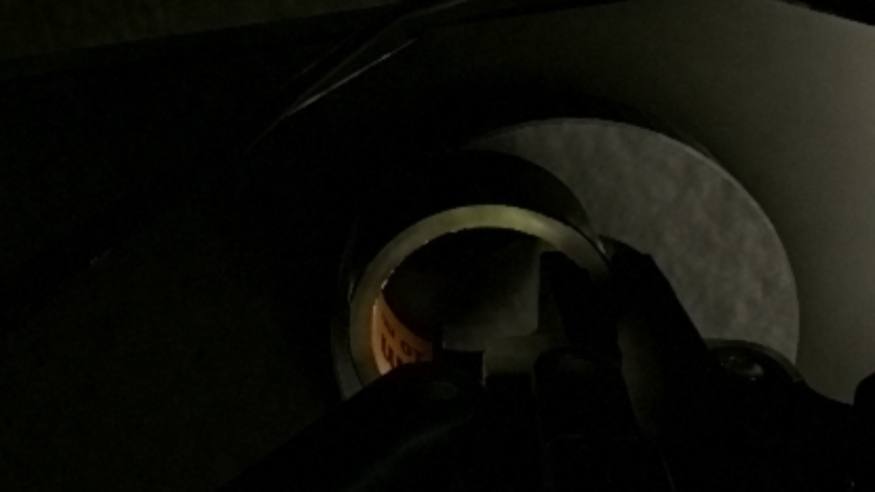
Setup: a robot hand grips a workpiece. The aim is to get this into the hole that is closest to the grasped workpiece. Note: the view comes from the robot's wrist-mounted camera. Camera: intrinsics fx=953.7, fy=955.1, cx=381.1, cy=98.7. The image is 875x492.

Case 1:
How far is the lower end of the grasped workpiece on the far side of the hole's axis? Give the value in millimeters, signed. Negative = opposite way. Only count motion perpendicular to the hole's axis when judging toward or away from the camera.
-21
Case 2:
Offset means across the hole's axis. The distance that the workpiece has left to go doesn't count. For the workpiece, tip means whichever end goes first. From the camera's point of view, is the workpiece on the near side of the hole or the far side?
The near side.
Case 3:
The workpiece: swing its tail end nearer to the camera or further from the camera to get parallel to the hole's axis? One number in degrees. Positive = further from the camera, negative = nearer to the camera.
-1.3
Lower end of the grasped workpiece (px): (473, 263)
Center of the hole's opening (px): (562, 343)
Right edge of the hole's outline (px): (684, 318)
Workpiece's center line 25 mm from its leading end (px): (482, 329)
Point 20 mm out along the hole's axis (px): (579, 398)
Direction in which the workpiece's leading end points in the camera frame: [0.04, -0.28, 0.96]
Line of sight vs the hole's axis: 30.1°
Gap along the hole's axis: 2 mm
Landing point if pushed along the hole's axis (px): (473, 260)
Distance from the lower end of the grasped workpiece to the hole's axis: 25 mm
